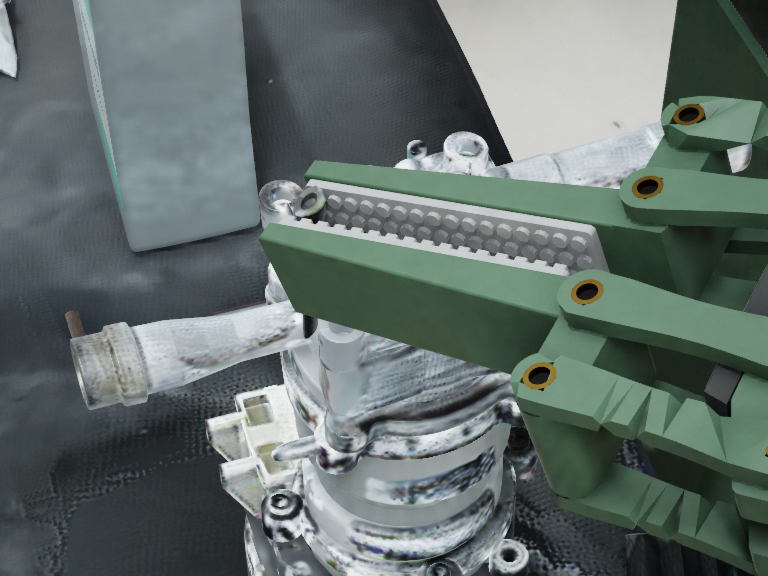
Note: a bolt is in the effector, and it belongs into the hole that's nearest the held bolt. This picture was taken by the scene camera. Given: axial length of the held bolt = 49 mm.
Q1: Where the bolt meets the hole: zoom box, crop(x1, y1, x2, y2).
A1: crop(230, 290, 370, 430)
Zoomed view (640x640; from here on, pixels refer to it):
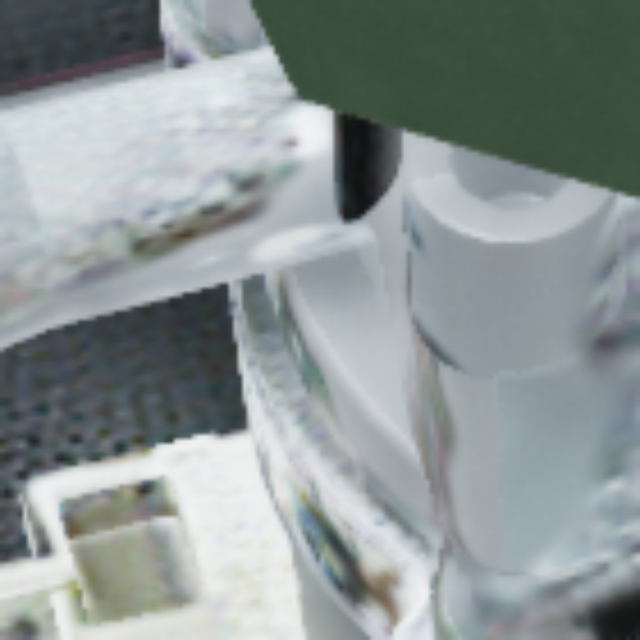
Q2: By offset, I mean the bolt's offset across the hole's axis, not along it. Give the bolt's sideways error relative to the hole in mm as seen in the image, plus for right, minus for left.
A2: -7.4 mm
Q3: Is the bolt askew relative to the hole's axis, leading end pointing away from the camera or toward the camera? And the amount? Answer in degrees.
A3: away, 7°
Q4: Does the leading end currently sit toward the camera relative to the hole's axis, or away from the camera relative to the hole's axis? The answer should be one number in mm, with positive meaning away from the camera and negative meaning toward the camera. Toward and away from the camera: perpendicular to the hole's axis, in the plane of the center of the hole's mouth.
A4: -8.8
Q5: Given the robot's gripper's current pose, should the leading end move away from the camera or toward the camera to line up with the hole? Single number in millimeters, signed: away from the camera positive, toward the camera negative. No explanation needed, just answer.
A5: 8.8
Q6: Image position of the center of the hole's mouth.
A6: (514, 154)
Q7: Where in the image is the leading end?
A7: (369, 185)
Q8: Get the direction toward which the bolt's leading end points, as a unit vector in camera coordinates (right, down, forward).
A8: [-0.03, 0.56, 0.82]
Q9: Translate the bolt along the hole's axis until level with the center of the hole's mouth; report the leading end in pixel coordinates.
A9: (376, 293)
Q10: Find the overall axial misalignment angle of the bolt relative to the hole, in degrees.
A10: 7°
